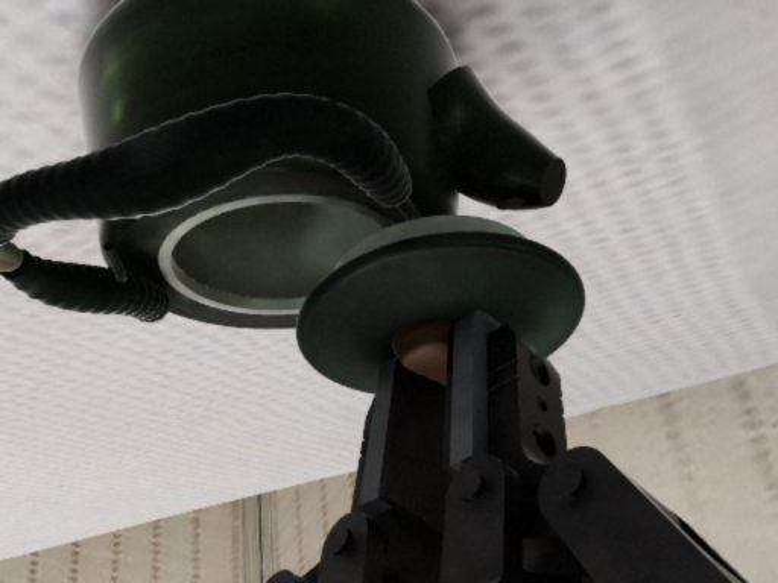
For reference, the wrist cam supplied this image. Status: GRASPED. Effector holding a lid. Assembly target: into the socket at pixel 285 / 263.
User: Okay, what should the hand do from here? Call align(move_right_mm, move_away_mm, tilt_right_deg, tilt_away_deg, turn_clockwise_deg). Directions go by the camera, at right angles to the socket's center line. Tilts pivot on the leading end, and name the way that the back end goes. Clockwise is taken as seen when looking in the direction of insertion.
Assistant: align(-33.8, 12.4, 0, 8, 0)
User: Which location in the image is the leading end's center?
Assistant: (433, 281)
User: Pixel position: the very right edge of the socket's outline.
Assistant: (396, 252)
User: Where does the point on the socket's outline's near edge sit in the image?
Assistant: (268, 203)
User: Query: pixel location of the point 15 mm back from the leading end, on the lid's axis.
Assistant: (443, 338)
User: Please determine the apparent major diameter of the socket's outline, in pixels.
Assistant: 224
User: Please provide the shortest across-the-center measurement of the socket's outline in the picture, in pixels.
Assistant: 108
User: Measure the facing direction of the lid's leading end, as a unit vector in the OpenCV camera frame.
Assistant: [-0.10, -0.82, 0.56]
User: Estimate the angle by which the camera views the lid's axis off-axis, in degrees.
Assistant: 55.5
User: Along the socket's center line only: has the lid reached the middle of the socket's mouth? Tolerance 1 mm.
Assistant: No
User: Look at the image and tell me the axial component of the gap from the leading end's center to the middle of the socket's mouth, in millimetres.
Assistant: 15.0
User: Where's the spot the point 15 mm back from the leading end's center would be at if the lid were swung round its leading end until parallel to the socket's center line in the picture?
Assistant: (442, 343)
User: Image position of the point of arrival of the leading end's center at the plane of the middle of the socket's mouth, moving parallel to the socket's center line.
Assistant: (424, 223)
